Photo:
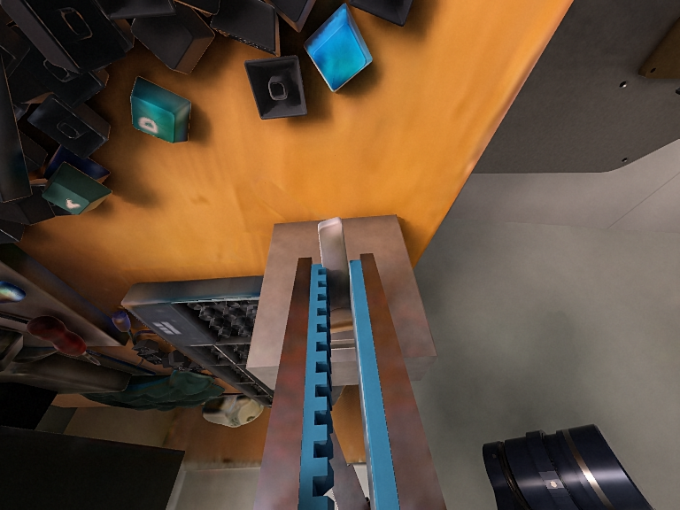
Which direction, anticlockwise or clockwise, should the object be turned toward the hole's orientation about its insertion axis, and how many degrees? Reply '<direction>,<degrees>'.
clockwise,7

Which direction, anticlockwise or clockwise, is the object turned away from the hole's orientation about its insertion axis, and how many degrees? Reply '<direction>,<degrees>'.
anticlockwise,7

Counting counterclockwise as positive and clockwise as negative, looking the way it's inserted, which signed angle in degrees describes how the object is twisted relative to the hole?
7°

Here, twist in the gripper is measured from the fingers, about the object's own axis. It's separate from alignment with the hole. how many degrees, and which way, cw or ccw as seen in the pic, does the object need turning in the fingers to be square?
6° cw

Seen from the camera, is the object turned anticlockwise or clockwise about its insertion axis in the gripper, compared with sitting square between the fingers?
Anticlockwise

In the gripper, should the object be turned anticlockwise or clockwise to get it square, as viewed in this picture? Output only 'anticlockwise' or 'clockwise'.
clockwise

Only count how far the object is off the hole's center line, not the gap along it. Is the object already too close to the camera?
No
